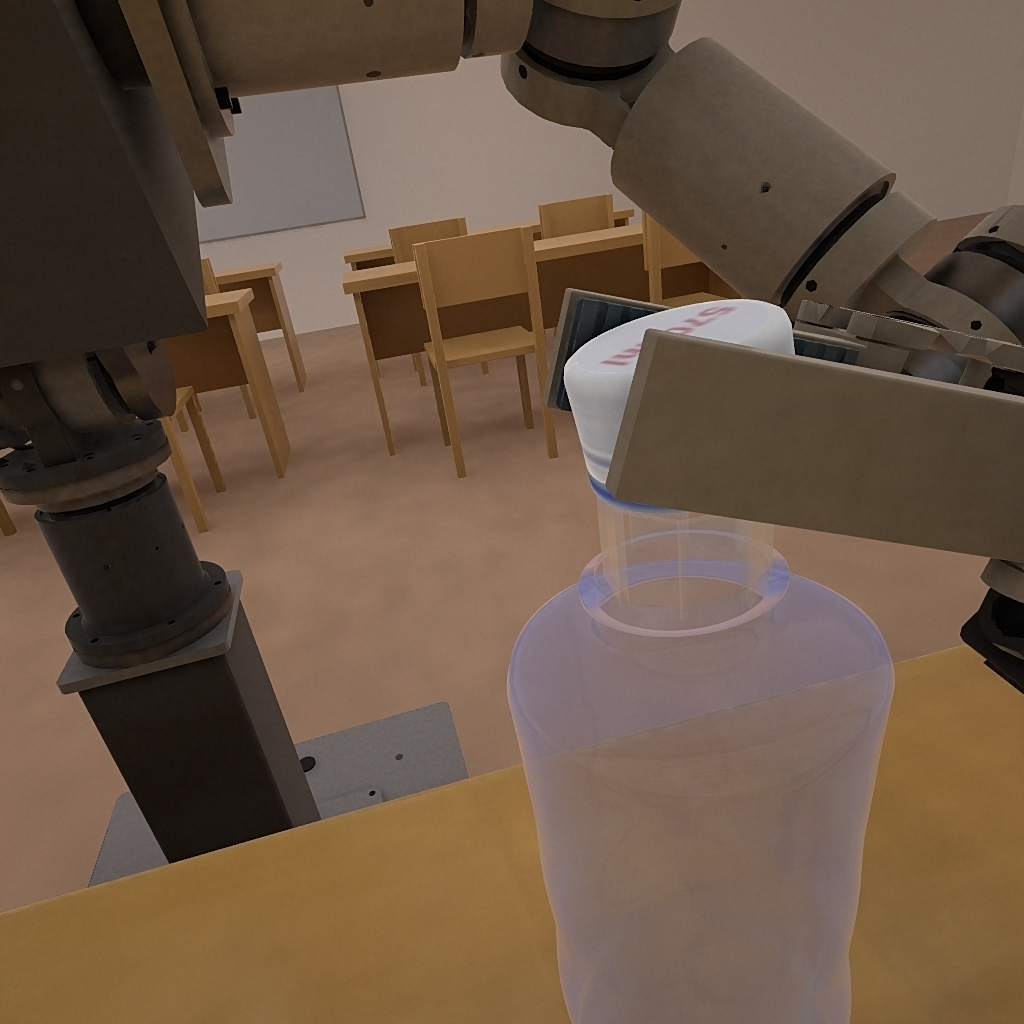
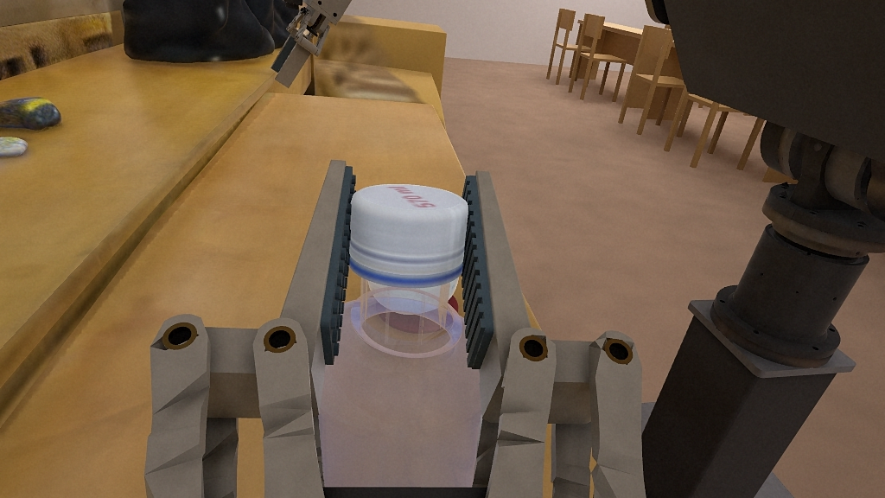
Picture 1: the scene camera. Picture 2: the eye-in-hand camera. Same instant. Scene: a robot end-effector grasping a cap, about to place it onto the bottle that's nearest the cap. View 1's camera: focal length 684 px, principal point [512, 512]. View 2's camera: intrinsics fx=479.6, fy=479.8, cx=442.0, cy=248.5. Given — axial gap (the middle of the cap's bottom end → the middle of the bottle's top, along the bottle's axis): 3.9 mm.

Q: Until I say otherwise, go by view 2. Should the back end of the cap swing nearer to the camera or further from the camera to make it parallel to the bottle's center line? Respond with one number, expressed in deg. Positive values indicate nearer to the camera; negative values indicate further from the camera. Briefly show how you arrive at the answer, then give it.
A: Bottom at [406, 264]
20 mm back along its center line: [410, 199]
If it were straight, that would be at [410, 203]
The difference has a component of 4.7 px further from the camera
At about 1.46 px/mm, that's 4.7 / 1.46 = 3.2 mm
Its back end leans asin(3.2 / 20) = 9° that way, so its bottom points nearer to the camera
So: 9
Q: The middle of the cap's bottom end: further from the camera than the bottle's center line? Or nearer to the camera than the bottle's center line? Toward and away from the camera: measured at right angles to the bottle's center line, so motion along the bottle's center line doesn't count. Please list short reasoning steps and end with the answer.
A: View 2: bottom at [406, 264], bottle at [405, 271]
View 1: bottom at [694, 459], bottle at [682, 484]
Let g be the gap along the axis, d the offset away from view 2's camera, and s the offset to the right in view 2
s ≈ 0.1 mm
In view 2 it looks 2.2 mm out along the axis: 0.84 g + 0.54 d = 2.2
In view 1 it looks 1.9 mm across the axis (right is positive): -0.95 d - 0.32 s = 1.9
Solving: g = 3.9 mm, d = -2.0 mm
So: nearer
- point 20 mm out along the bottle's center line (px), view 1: [679, 363]
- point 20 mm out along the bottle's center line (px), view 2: [409, 212]
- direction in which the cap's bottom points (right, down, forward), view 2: [-0.09, 0.94, 0.34]
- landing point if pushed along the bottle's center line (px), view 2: [405, 275]
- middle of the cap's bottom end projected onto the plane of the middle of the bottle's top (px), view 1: [694, 481]
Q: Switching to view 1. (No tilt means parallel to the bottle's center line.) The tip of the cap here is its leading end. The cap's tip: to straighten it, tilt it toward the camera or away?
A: Toward, by 3°.
